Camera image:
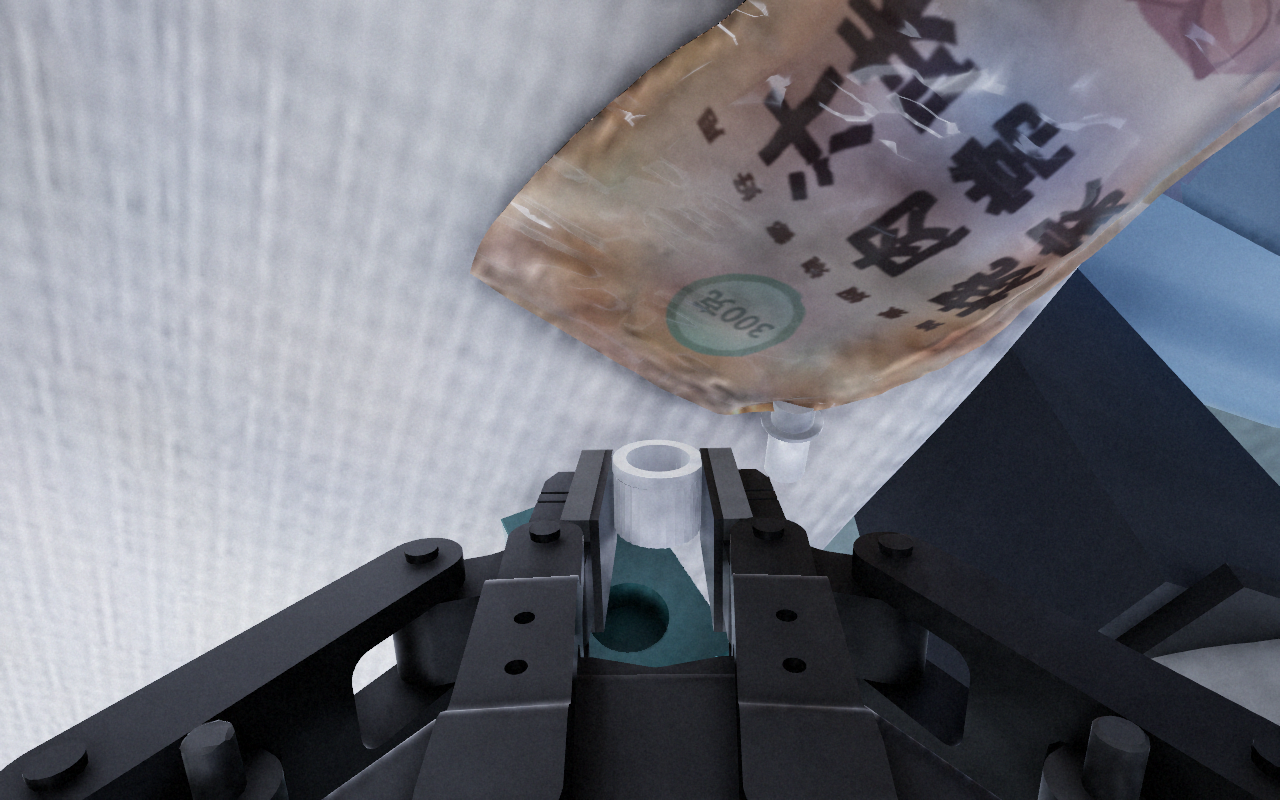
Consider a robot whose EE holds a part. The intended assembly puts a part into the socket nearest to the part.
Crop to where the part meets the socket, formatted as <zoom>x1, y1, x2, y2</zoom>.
<zoom>490, 410, 830, 750</zoom>
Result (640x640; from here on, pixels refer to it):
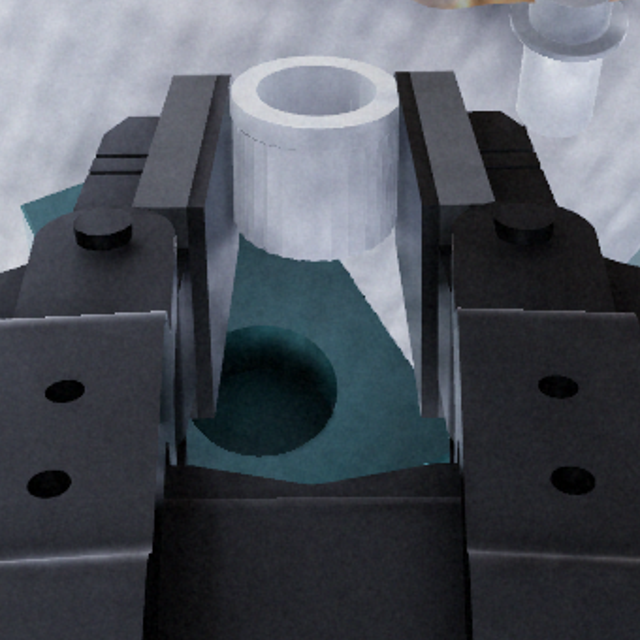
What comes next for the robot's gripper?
Swing the part's tail end 18° nearer to the camera, pivoting on its leading end. Move the part 7.0 mm to the left and 0.5 mm further from the camera. Then guide it straight in.
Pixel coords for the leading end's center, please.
[315, 220]
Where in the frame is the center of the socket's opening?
[261, 388]
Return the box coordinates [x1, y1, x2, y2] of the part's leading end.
[233, 180, 396, 264]
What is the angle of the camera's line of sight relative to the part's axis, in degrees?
60°
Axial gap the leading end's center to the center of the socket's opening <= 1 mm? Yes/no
no
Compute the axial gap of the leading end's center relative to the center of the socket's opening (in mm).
33.3 mm
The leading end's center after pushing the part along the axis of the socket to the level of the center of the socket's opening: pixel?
[314, 390]
